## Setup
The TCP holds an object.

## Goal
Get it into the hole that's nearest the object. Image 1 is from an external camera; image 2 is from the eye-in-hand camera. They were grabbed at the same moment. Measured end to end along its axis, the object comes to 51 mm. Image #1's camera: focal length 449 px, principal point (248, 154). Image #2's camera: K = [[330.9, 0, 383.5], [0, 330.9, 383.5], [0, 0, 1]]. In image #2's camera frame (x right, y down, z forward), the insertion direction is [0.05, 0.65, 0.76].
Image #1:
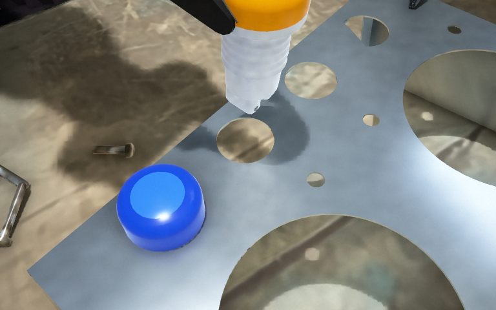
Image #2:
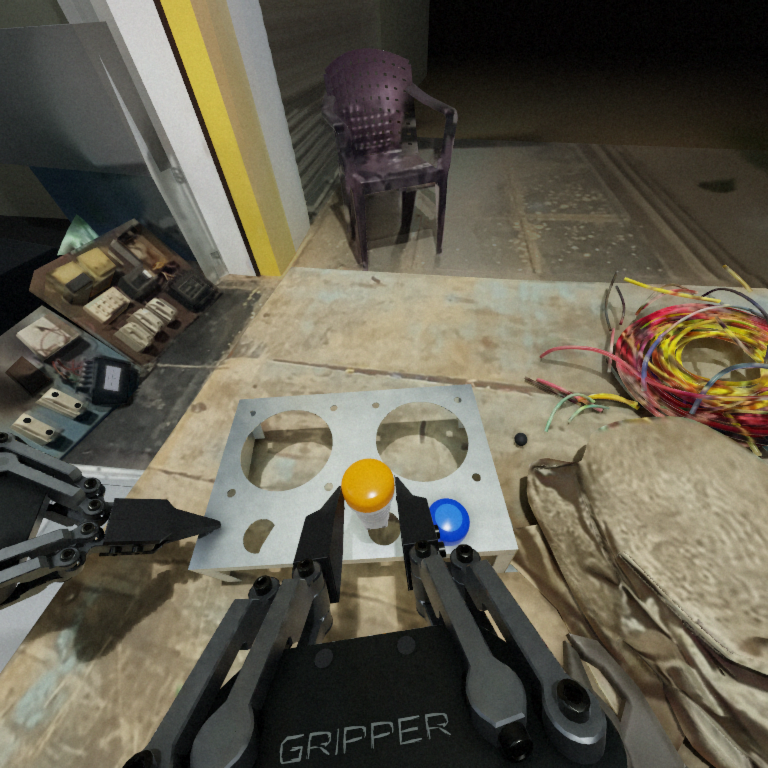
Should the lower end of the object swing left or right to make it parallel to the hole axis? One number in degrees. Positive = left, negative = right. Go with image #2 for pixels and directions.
1
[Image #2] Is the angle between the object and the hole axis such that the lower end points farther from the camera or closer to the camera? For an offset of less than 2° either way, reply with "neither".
Closer
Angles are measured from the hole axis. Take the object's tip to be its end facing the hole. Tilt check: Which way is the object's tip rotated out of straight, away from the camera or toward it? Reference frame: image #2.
The tip is rotated 5° toward the camera.
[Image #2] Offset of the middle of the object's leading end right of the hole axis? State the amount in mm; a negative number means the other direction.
-4.3
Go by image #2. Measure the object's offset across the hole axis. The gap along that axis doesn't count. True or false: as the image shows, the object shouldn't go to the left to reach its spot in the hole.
True
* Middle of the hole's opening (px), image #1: (245, 139)
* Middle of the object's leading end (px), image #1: (250, 97)
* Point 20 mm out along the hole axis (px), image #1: (243, 102)
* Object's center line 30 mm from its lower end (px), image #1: (256, 28)
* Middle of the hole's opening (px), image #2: (384, 527)
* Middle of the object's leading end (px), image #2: (375, 520)
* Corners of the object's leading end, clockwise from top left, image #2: (364, 512), (386, 509), (388, 528), (365, 531)
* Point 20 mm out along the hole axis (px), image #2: (382, 517)
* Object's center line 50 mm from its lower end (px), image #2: (366, 478)
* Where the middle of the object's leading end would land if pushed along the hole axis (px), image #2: (377, 529)
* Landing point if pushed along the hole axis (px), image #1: (250, 131)
